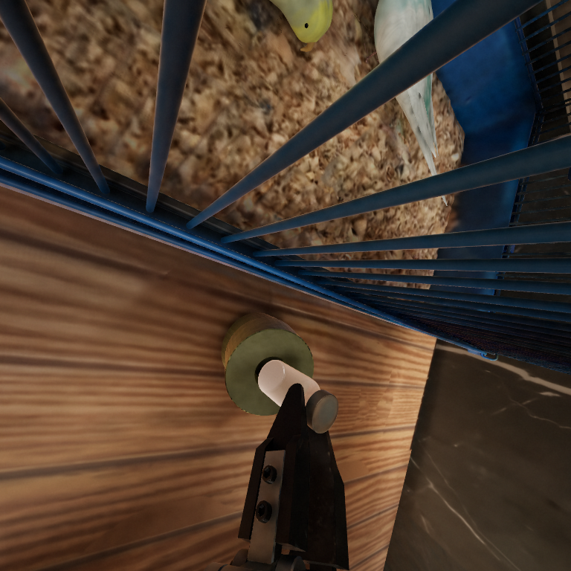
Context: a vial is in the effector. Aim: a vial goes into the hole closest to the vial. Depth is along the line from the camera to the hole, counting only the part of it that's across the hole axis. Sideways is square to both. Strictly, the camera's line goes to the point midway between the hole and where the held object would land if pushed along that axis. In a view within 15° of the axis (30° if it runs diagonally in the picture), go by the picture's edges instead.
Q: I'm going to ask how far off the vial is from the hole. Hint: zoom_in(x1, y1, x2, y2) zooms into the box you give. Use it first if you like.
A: zoom_in(230, 330, 350, 450)
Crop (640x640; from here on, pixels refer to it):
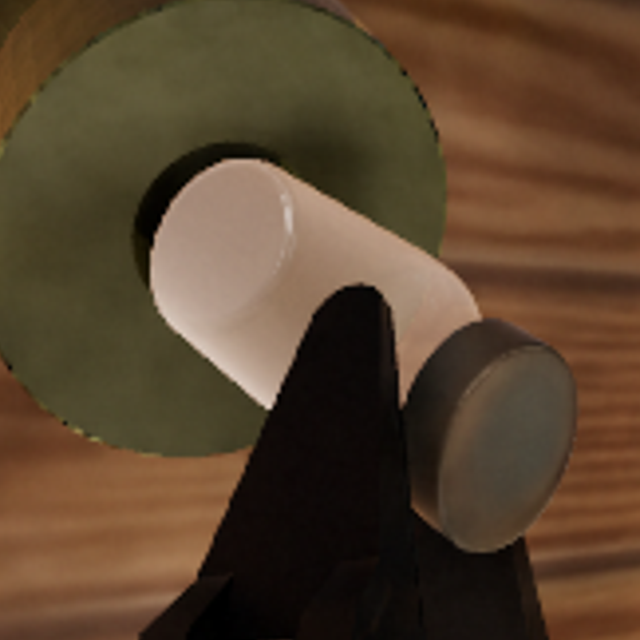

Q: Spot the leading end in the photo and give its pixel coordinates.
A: [222, 242]

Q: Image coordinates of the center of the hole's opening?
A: [223, 230]

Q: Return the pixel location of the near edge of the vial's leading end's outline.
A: [196, 169]

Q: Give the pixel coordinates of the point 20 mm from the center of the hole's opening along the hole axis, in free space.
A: [255, 310]

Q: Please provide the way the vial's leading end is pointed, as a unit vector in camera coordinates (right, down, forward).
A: [-0.59, -0.06, 0.80]

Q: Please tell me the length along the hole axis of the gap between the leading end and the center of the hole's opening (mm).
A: 5.7 mm

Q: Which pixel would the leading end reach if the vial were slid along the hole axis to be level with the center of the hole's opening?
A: [214, 222]

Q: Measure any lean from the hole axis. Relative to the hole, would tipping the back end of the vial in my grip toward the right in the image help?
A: No

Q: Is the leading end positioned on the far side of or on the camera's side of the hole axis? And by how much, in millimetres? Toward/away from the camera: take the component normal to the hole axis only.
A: Camera's side, 1.7 mm
